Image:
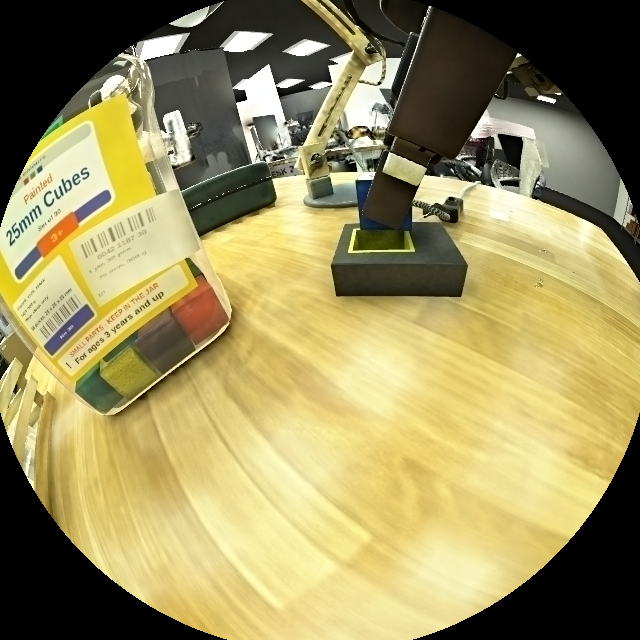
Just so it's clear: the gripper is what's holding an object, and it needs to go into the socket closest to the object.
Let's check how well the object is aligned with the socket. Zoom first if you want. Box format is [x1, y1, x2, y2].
[310, 170, 430, 290]
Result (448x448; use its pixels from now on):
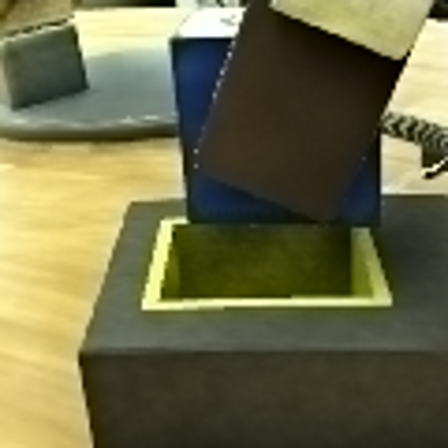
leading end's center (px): (286, 192)
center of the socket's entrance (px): (264, 255)
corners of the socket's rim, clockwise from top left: (173, 223), (352, 218), (375, 297), (157, 302)
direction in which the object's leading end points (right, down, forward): [0.17, 0.71, 0.68]
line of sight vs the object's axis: 70°
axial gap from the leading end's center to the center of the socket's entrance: 8 mm
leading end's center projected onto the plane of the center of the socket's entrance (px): (288, 236)
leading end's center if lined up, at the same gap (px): (261, 208)
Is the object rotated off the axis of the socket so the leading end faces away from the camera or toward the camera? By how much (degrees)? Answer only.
1° away
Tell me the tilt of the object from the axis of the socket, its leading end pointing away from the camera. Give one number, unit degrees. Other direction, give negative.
1
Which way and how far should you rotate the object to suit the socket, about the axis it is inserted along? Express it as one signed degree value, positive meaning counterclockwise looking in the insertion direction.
+4°
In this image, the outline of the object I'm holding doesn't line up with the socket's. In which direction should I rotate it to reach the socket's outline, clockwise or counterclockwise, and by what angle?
Counterclockwise, 4°.
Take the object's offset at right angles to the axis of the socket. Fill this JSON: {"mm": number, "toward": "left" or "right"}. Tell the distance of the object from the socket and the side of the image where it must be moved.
{"mm": 4, "toward": "left"}
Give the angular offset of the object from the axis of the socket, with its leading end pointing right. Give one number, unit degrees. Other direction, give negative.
-1
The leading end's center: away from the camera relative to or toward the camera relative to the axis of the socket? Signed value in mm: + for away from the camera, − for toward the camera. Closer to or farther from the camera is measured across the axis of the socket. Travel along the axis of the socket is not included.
8
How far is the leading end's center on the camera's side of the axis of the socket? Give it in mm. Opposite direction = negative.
-8
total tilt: 2°
